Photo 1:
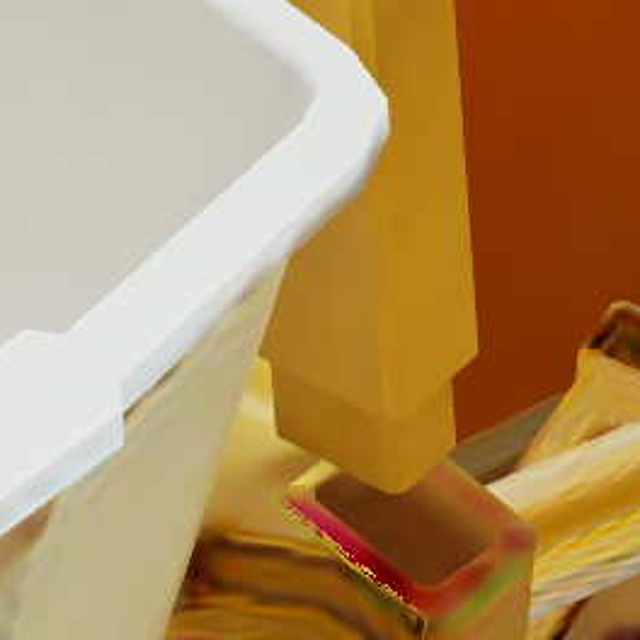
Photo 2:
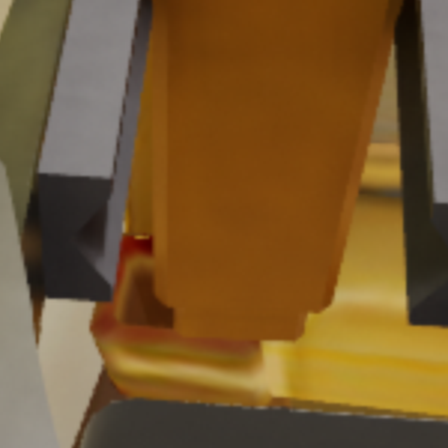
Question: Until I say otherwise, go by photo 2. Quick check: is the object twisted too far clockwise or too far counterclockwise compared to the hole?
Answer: counterclockwise

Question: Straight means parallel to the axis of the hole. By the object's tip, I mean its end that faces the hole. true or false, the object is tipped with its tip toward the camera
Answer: false

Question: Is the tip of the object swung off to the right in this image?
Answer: No.

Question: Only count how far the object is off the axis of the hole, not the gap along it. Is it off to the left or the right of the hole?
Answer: right

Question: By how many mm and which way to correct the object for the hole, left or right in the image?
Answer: 11 mm left

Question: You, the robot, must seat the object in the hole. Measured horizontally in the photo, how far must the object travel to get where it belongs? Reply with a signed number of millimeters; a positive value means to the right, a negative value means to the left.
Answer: -11 mm

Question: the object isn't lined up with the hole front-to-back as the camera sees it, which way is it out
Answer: forward, toward the camera
